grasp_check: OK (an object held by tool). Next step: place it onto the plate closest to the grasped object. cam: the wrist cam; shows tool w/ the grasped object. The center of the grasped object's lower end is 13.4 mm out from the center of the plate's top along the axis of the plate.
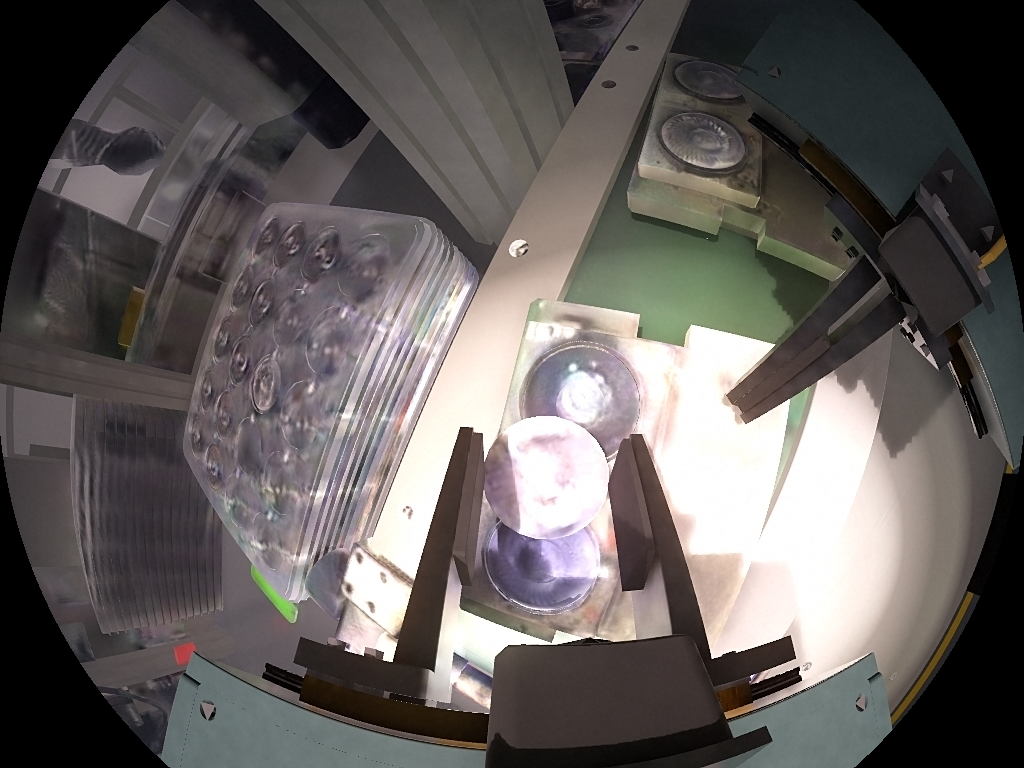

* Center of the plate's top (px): (562, 487)
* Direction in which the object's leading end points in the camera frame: [0.01, 0.44, 0.90]

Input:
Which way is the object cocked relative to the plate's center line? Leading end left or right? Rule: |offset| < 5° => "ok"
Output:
Left
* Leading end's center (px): (546, 475)
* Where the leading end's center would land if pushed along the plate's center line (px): (554, 472)

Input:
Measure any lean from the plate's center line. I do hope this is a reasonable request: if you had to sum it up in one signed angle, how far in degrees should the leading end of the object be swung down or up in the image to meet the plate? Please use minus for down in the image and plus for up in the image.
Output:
+17°
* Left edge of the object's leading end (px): (482, 470)

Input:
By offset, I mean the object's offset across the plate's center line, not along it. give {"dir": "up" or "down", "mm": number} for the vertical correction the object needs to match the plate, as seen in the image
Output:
{"dir": "down", "mm": 5.8}
